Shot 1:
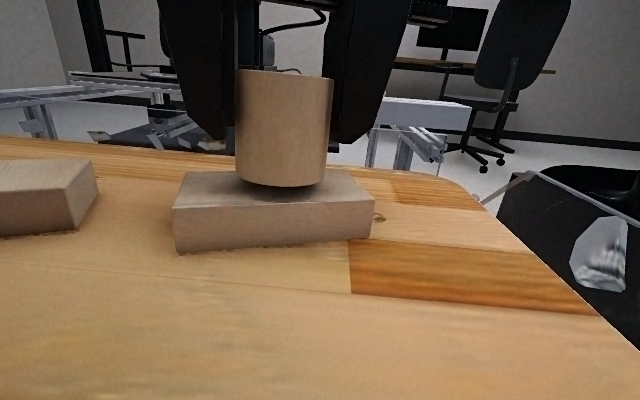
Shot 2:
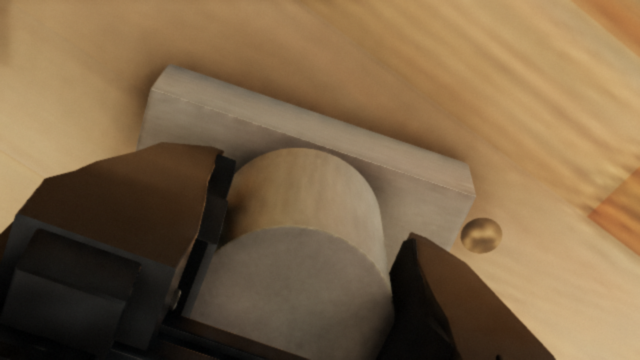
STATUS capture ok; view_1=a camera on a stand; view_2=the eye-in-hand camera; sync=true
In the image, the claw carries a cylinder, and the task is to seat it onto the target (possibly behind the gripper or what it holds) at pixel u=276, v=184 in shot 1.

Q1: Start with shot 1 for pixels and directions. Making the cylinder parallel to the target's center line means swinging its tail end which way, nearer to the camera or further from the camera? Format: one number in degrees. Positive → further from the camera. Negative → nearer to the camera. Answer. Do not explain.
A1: -3.8
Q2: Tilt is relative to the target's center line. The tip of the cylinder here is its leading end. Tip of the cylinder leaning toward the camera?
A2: Yes
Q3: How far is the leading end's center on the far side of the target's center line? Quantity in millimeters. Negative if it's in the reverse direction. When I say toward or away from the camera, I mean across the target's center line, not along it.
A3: 1
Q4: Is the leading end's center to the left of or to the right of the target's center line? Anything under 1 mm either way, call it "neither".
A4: Right
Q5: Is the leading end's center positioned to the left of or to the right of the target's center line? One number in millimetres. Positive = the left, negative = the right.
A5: -1
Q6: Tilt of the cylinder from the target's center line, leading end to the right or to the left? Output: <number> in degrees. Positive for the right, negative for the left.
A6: -1.0
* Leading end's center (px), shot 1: (281, 172)
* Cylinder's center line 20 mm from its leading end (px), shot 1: (283, 110)
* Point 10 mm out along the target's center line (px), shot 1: (277, 155)
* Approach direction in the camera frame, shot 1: [-0.08, 0.91, 0.42]
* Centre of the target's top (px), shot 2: (291, 212)
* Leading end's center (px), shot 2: (298, 224)
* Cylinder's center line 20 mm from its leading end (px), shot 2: (293, 281)
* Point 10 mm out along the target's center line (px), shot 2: (286, 240)
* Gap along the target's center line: 4 mm
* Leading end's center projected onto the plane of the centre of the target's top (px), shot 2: (300, 213)
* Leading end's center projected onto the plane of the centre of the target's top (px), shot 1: (280, 184)
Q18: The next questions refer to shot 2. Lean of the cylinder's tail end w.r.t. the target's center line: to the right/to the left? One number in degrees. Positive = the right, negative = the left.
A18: 2.1
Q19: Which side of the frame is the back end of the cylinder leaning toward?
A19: Right
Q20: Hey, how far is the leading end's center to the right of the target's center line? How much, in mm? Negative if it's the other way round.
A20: 2
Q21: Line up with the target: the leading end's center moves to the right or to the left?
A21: Left
